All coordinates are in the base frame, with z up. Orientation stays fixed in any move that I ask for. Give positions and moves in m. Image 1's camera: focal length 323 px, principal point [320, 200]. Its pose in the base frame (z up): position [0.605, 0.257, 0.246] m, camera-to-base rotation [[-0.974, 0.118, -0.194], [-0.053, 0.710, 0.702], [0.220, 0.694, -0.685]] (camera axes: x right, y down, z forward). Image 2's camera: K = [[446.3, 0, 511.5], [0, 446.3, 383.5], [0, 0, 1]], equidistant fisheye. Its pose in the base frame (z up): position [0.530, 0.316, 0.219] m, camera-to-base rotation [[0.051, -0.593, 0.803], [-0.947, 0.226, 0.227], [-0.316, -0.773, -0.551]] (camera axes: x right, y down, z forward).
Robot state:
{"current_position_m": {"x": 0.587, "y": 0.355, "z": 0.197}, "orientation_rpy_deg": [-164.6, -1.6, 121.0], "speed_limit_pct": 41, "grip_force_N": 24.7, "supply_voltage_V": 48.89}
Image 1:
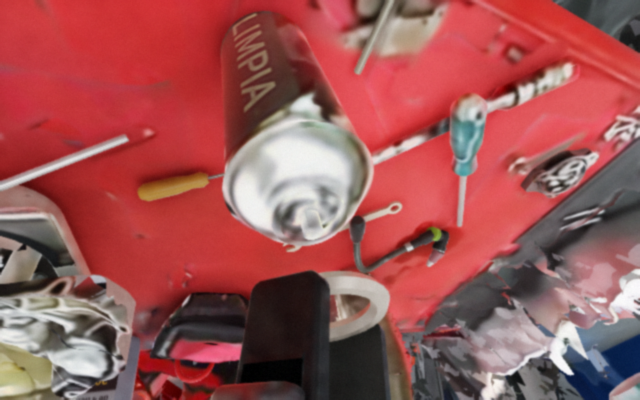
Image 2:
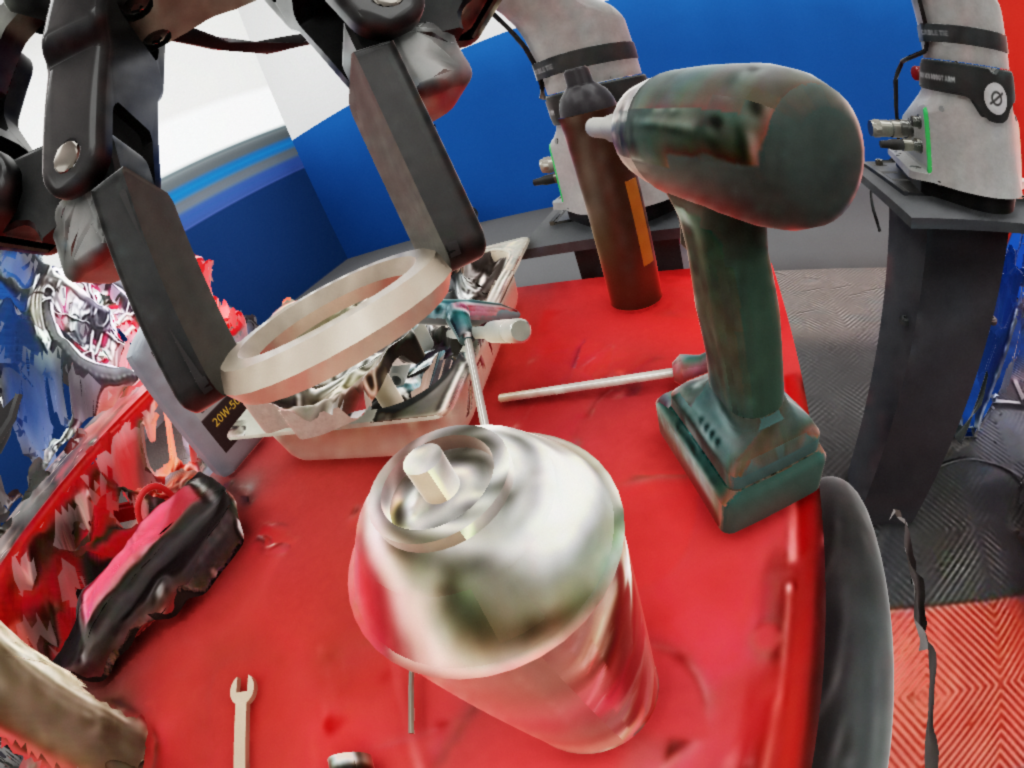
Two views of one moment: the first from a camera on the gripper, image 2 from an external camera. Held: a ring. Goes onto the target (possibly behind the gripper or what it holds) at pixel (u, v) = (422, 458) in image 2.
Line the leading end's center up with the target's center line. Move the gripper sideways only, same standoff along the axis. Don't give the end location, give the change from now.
{"x": -0.002, "y": -0.002, "z": 0.000}
